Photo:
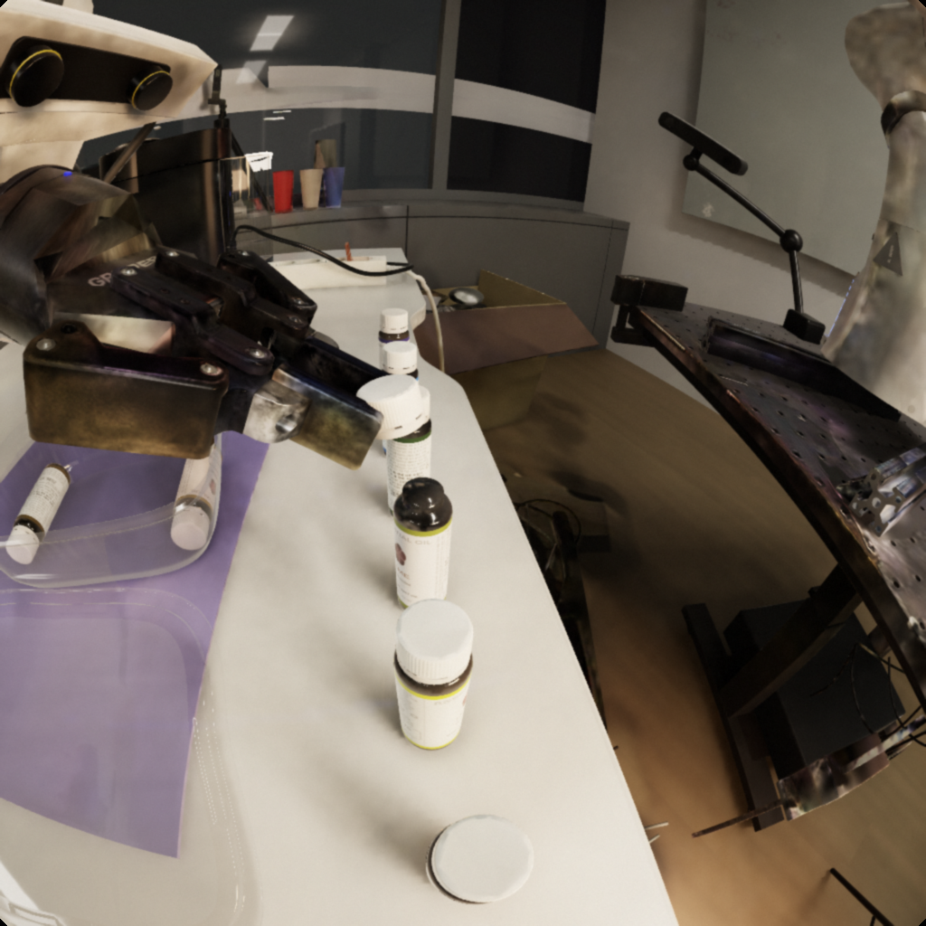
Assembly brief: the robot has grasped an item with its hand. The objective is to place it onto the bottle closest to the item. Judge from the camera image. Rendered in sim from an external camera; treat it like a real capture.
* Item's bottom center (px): (395, 423)
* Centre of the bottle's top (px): (423, 490)
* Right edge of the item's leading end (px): (425, 417)
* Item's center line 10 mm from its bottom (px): (388, 397)
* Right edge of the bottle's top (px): (444, 490)
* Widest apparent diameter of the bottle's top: 42 px
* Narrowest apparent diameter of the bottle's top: 27 px
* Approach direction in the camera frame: [-0.07, 0.80, 0.60]
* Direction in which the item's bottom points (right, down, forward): [0.15, 0.81, 0.56]
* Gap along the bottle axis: 30.6 mm
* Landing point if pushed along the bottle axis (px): (396, 491)
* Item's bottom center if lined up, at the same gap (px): (424, 422)
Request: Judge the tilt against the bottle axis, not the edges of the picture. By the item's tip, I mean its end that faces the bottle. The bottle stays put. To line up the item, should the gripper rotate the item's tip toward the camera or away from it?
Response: Rotate the tip 3.1° away from the camera.
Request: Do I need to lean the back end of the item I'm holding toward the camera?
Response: Yes.
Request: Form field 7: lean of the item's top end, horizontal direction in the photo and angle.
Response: Left, 12.2°
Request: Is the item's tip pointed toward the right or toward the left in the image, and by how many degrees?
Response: Toward the right, 12.2°
